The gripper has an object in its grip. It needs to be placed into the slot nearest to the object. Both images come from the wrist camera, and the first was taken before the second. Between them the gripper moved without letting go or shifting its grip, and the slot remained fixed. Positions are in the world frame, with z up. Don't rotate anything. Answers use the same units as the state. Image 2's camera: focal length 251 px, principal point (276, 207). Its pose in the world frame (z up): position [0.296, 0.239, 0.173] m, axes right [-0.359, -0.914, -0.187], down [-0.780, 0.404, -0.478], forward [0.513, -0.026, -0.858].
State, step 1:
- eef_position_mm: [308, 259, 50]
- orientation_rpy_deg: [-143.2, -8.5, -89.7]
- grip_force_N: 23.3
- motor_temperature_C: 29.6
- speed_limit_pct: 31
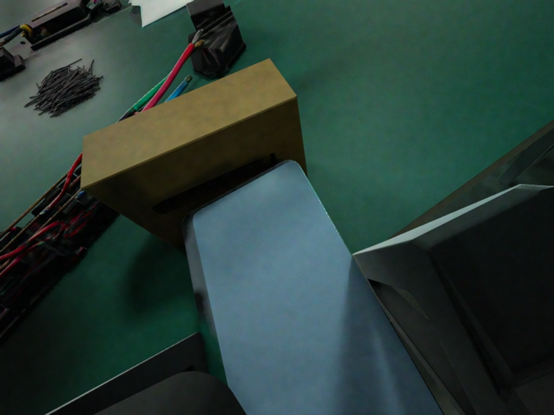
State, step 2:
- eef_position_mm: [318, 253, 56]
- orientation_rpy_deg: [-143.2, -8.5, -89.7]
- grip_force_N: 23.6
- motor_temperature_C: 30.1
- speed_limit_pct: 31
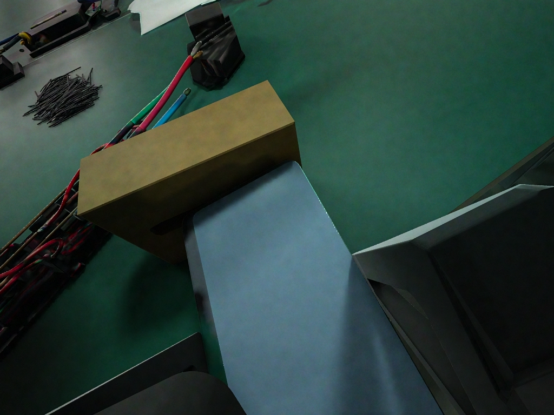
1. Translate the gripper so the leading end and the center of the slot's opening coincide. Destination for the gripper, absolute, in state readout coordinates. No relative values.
[318, 270, 49]

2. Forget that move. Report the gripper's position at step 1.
[308, 259, 50]
